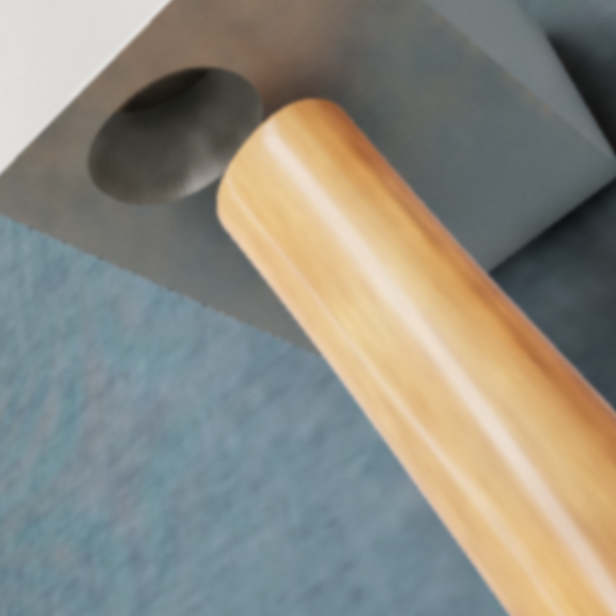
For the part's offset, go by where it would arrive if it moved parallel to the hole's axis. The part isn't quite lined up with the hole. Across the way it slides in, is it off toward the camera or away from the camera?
away

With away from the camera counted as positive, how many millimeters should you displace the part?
-2.4 mm

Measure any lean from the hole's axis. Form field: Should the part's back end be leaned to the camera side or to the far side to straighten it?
The back end should be leaned 6.1° to the far side.

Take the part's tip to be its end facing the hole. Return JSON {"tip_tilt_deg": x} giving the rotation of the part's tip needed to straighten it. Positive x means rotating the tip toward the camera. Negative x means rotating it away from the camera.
{"tip_tilt_deg": 6.1}

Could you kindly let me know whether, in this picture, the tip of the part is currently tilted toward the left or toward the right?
The tip is tilted toward the left.

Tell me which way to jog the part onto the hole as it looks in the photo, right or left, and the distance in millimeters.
Left, 16.0 millimeters

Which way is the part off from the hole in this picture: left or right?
right

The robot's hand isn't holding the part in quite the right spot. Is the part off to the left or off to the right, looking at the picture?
It's off to the right.
